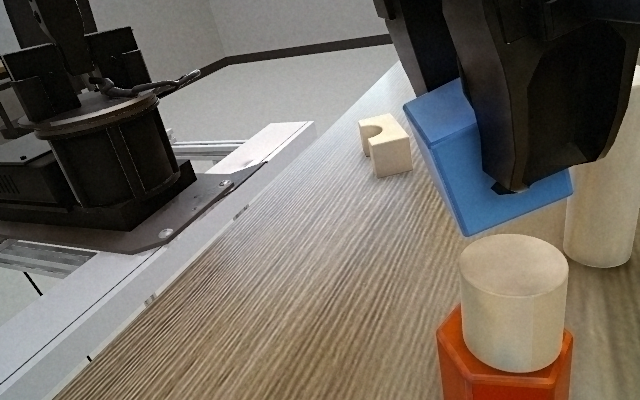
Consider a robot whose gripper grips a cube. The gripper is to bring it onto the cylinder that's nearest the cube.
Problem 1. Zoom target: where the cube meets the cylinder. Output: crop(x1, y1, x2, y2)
crop(330, 50, 640, 360)
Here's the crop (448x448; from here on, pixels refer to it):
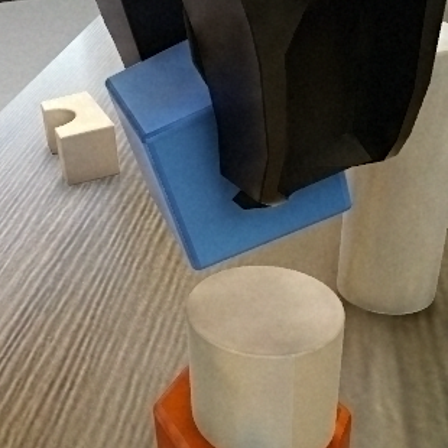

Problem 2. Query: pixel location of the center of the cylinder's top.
(261, 305)

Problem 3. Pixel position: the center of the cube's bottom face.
(240, 201)

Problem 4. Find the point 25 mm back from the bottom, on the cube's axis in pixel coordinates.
(202, 88)

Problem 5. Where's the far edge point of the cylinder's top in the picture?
(260, 263)

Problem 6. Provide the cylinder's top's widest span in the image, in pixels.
160 px

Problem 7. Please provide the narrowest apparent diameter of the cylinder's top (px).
91 px

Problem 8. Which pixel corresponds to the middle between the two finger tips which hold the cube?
(251, 136)

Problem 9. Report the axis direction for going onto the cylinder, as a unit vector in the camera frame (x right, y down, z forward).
[0.21, 0.86, 0.47]

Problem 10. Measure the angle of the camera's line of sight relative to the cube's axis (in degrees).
54.3°

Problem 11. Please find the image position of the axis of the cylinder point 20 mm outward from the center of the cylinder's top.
(260, 218)

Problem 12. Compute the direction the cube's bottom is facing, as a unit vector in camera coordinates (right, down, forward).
[0.44, 0.76, 0.47]

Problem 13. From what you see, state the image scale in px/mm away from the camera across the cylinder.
3.1

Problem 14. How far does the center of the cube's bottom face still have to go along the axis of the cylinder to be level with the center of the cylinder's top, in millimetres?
21.2 mm

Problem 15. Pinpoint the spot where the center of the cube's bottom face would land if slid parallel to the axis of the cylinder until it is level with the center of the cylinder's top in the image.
(242, 291)

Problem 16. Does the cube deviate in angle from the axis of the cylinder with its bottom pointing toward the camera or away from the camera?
away

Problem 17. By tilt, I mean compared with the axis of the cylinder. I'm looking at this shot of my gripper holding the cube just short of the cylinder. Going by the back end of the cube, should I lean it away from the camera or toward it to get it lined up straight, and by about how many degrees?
Away from the camera, 7.5°

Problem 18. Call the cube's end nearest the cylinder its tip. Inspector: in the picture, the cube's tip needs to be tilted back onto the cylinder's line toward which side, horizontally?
Left

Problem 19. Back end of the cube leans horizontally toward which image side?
Left

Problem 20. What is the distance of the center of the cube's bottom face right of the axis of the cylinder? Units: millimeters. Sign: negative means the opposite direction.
-3.5

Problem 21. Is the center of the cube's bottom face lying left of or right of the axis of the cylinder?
left

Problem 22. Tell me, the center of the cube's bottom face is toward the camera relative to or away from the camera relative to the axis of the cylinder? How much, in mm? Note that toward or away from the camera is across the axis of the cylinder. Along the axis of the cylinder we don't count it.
away, 4.5 mm

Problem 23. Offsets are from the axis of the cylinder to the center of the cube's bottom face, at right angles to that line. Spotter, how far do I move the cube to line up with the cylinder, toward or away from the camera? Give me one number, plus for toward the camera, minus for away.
+4.5 mm

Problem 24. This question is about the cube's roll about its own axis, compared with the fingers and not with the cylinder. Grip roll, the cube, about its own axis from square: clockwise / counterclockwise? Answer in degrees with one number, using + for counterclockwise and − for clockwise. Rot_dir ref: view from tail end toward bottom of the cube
-8.8
